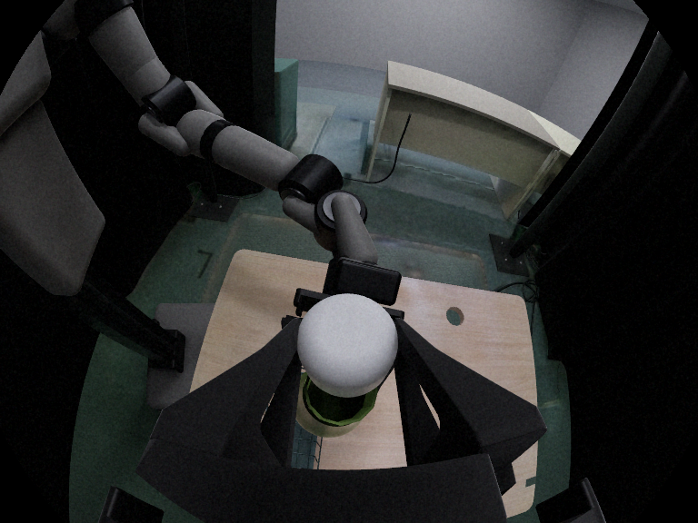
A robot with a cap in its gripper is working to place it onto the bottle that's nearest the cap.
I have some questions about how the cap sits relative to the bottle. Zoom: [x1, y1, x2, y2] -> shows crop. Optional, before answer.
[240, 240, 470, 470]
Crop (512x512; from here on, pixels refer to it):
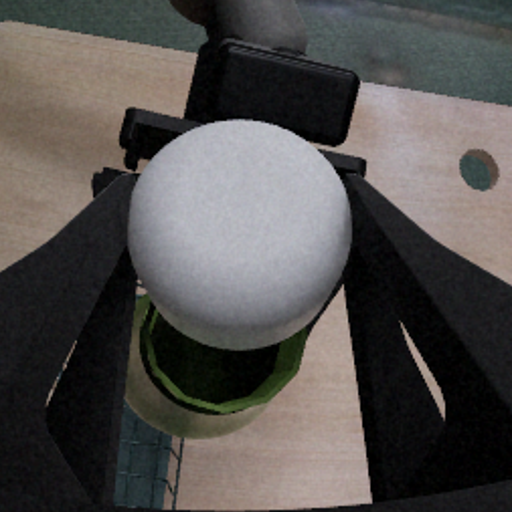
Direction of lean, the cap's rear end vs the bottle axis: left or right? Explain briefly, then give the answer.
Leading end at [238, 254]
30 mm back along its center line: [241, 202]
If it were straight, that would be at [261, 216]
The difference has a component of 19.6 px left
At about 5.71 px/mm, that's 19.6 / 5.71 = 3.4 mm
Its rear end leans asin(3.4 / 30) = 7° that way, so its leading end points right
=> left
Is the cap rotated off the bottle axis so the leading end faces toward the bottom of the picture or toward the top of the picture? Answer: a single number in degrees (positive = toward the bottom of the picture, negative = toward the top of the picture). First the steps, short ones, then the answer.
Leading end at [238, 254]
30 mm back along its center line: [241, 202]
If it were straight, that would be at [261, 216]
The difference has a component of 14.2 px toward the top of the picture
At about 5.43 px/mm, that's 14.2 / 5.43 = 2.6 mm
Its rear end leans asin(2.6 / 30) = 5° that way, so its leading end points toward the bottom of the picture
=> 5
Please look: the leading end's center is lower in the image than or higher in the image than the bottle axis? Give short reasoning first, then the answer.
Leading end at [238, 254], bottle at [226, 332]
Gap along the axis ≈ 8.8 mm
Pushed straight on, it lands at [233, 262]
Its miss has a component of 70.2 px toward the top of the picture
Scale that way ≈ 4.19 px/mm
Offset = 70.2 / 4.19 = 16.8 mm
=> higher
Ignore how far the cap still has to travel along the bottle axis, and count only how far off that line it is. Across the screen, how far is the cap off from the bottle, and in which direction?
1.6 mm to the right
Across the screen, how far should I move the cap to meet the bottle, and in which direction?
1.6 mm to the left
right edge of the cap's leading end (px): [336, 252]
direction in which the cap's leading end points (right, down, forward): [-0.02, 0.61, 0.79]
